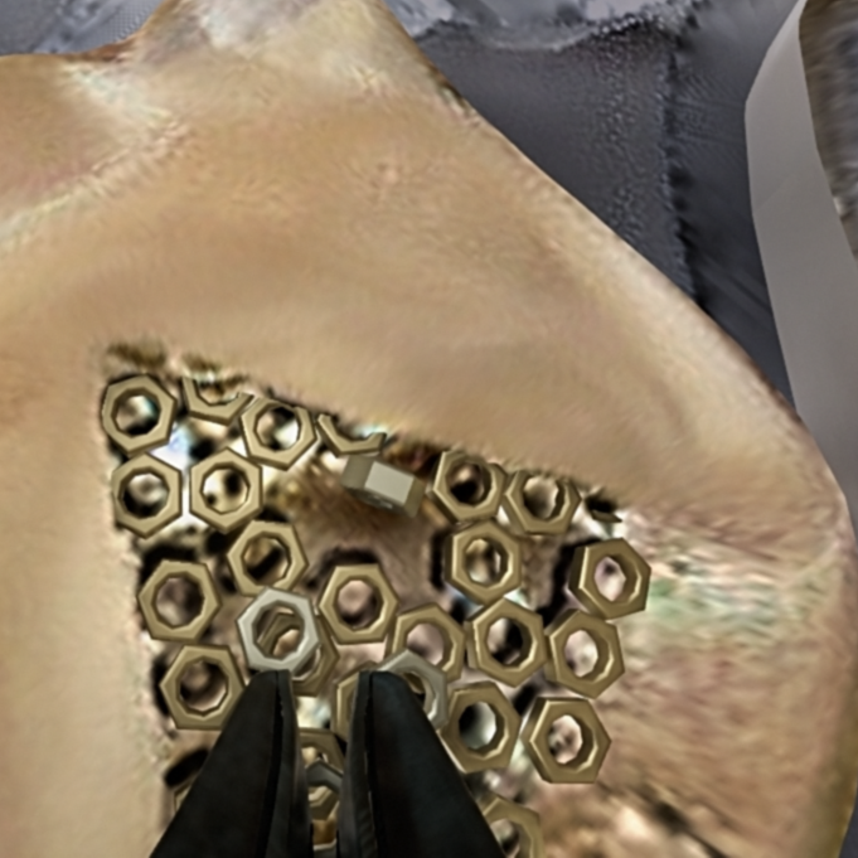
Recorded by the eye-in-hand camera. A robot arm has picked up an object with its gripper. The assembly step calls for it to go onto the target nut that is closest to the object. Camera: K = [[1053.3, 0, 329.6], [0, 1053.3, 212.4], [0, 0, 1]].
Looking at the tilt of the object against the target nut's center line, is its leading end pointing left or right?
Right

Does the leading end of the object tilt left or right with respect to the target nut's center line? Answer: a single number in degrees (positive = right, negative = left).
8

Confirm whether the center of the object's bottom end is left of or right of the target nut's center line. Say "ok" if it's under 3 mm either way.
ok

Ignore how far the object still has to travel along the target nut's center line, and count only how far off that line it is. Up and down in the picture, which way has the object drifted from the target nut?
Down

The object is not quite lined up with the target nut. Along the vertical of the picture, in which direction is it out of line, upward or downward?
Downward

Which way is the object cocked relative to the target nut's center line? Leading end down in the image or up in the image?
Down
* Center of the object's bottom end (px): (319, 814)
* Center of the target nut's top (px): (308, 774)
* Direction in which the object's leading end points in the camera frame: [0.00, 0.43, 0.91]
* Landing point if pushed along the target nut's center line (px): (306, 794)
